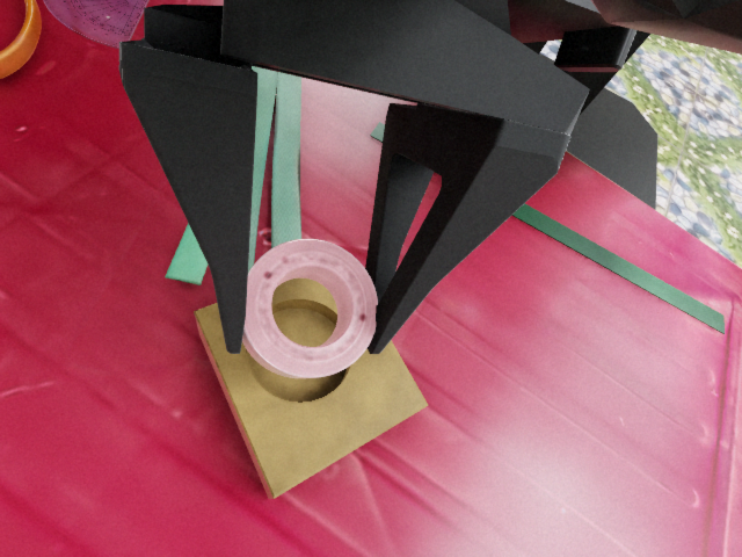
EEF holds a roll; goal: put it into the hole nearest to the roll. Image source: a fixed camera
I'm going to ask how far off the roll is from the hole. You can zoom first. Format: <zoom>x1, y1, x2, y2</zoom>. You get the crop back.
<zoom>150, 210, 400, 460</zoom>
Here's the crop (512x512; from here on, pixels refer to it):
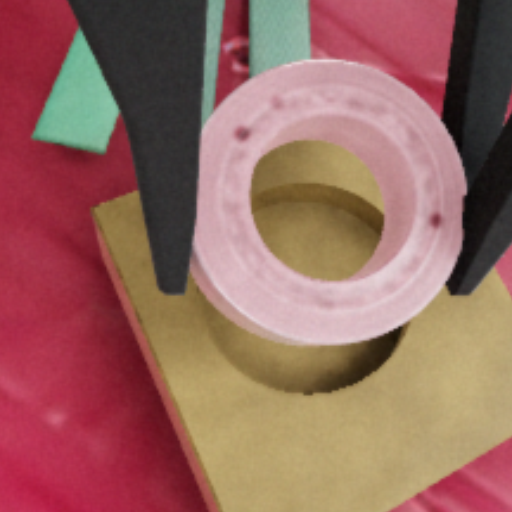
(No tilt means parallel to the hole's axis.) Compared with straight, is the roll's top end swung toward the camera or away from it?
The top end is swung toward the camera.
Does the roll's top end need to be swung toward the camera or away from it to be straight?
The top end needs to be swung away from the camera.
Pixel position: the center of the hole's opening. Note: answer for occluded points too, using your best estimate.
[310, 282]
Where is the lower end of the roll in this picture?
[311, 213]
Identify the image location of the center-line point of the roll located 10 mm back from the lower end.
[325, 203]
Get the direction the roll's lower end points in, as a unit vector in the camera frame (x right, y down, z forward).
[-0.35, 0.23, 0.91]
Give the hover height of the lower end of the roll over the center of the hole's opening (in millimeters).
33 mm
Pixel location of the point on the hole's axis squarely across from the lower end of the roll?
[334, 217]
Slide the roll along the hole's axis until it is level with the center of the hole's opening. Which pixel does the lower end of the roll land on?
[290, 278]
